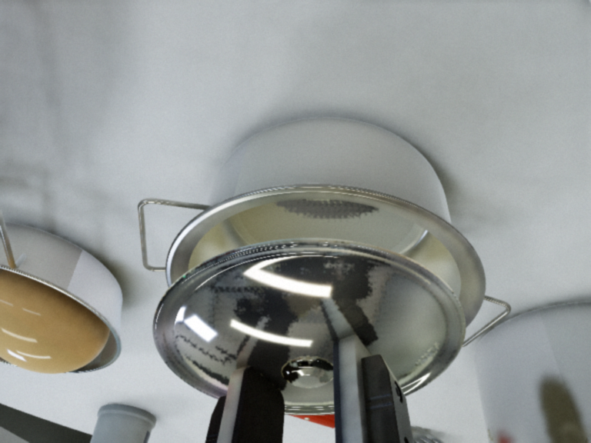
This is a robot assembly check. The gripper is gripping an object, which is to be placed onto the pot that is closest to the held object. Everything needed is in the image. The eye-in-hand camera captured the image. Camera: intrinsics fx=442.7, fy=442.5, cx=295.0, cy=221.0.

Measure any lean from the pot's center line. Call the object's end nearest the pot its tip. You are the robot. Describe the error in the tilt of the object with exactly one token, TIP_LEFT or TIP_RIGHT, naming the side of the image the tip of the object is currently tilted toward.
TIP_LEFT
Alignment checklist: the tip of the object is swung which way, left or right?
left
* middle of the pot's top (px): (320, 298)
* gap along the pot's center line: 14.3 mm
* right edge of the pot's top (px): (479, 310)
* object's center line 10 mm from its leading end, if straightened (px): (305, 376)
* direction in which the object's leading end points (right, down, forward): [0.00, -0.68, 0.74]
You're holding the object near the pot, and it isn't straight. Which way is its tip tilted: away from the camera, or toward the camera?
away
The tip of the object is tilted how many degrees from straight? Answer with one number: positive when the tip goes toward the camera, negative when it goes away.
-4°
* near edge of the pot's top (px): (329, 182)
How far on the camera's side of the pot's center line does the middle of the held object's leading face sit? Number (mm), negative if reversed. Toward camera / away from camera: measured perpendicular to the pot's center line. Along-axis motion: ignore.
-3.4
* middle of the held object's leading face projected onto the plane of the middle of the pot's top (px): (311, 304)
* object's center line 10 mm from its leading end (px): (308, 375)
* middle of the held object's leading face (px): (308, 344)
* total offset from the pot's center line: 4.5 mm
